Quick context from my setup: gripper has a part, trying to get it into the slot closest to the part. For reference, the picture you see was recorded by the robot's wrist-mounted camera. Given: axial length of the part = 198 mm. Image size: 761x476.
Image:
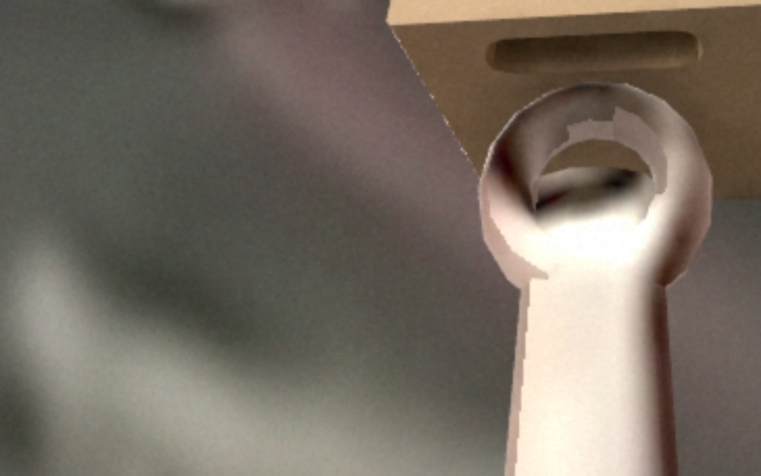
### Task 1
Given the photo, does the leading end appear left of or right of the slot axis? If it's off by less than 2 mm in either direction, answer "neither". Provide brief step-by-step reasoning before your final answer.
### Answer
Leading end at [592, 85], slot at [591, 53]
Gap along the axis ≈ 2.6 mm
Pushed straight in, it lands at [592, 69]
Its miss has a component of 1.6 px right
Scale that way ≈ 7.86 px/mm
Offset = 1.6 / 7.86 = 0.2 mm
=> neither
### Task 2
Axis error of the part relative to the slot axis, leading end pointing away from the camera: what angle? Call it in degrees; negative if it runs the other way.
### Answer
10
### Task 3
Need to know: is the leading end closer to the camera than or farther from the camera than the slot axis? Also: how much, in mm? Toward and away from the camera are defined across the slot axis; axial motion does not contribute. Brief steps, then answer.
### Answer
Leading end at [592, 85], slot at [591, 53]
Gap along the axis ≈ 2.6 mm
Pushed straight in, it lands at [592, 69]
Its miss has a component of 15.6 px farther from the camera
Scale that way ≈ 4.44 px/mm
Offset = 15.6 / 4.44 = 3.5 mm
=> Farther, 3.5 mm
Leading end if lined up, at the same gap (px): [591, 70]
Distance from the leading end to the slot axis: 3.5 mm
